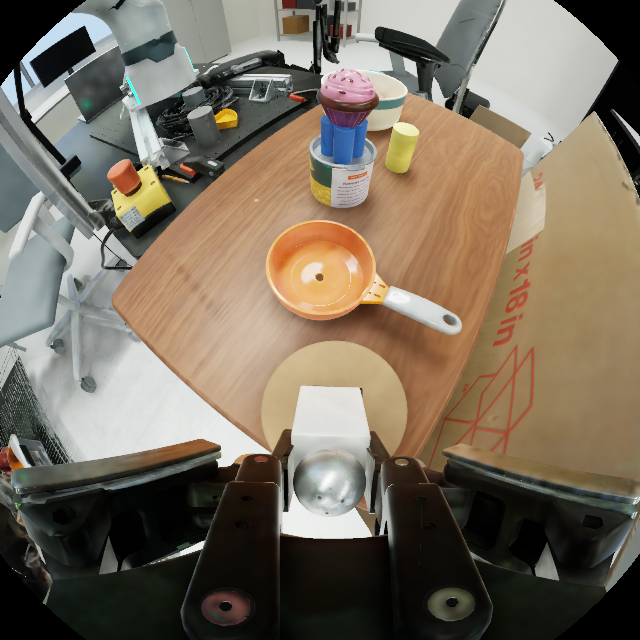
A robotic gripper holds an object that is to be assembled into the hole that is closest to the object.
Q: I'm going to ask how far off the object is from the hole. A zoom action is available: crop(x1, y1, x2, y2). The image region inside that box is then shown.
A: crop(180, 280, 460, 560)
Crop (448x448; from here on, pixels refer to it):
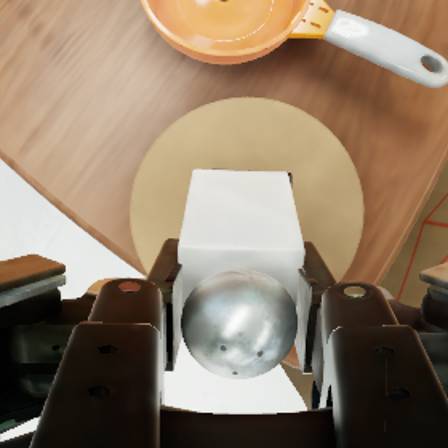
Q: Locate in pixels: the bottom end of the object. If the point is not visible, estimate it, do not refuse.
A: (238, 214)
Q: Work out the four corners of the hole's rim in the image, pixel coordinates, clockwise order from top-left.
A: (209, 167), (292, 172), (287, 256), (202, 251)
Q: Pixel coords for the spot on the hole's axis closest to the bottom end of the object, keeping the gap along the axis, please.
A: (251, 213)
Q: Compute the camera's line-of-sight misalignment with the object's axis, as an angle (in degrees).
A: 22°
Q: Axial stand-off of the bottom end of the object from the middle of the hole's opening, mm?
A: Hard to tell from nearly end-on: about 11 to 30 mm. A side view would help.
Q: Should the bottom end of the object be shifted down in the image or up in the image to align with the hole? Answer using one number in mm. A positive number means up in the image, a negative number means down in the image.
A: 0.4
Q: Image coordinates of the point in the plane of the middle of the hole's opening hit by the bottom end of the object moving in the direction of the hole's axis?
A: (236, 213)
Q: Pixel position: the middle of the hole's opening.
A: (248, 212)
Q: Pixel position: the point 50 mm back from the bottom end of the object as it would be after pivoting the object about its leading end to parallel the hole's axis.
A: (244, 218)
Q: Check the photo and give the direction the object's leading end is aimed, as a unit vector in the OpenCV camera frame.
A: [0.03, -0.04, 1.00]
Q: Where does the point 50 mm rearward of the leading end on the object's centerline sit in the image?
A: (239, 285)
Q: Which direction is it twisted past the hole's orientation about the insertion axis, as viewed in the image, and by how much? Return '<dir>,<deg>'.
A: counterclockwise,2
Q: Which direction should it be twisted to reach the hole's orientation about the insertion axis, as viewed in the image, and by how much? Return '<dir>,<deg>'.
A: clockwise,2
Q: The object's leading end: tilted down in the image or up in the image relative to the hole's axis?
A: up
